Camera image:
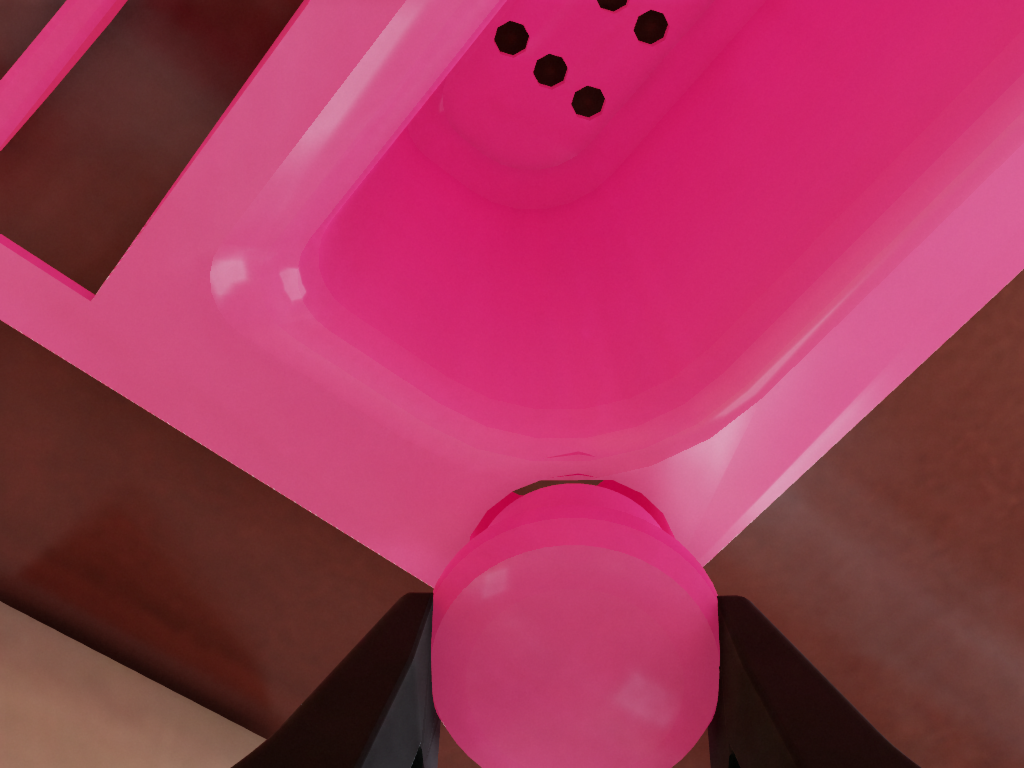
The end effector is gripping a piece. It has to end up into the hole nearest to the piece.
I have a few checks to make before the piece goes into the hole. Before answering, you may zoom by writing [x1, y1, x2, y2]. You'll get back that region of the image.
[370, 268, 870, 768]
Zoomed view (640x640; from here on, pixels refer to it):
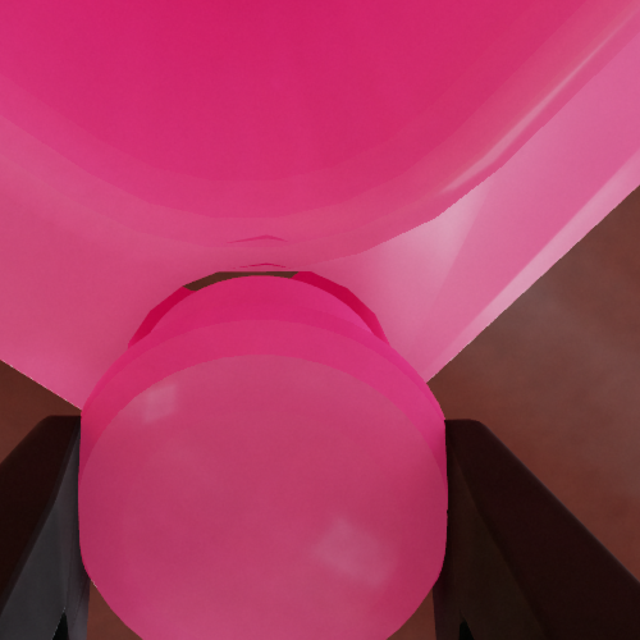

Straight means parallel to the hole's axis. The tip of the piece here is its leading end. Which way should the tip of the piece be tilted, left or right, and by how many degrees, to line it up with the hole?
Left, 4 degrees

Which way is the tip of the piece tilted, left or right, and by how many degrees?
Right, 4 degrees

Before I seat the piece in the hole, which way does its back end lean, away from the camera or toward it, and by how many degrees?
Toward the camera, by 10 degrees.

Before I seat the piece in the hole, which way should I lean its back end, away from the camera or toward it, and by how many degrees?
Away from the camera, by 10 degrees.

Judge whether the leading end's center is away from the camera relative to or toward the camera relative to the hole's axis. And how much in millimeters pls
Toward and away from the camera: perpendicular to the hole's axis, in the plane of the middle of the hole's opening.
toward, 1.7 mm

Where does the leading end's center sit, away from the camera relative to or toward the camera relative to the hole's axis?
toward

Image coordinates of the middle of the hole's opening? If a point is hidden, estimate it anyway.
(257, 376)

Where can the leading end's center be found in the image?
(261, 394)

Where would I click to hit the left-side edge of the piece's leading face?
(134, 409)

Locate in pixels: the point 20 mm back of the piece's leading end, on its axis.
(261, 523)

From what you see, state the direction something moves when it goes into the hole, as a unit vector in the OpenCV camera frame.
[-0.05, -0.46, 0.88]

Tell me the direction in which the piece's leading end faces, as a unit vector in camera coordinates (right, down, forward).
[0.05, -0.31, 0.95]

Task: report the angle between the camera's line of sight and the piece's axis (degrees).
27 degrees

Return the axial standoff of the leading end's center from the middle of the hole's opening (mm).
5.0 mm

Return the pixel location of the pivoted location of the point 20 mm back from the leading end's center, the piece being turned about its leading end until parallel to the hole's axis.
(287, 560)

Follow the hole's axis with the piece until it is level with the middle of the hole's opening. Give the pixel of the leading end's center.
(255, 360)

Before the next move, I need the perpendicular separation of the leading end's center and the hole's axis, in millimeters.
1.7 mm
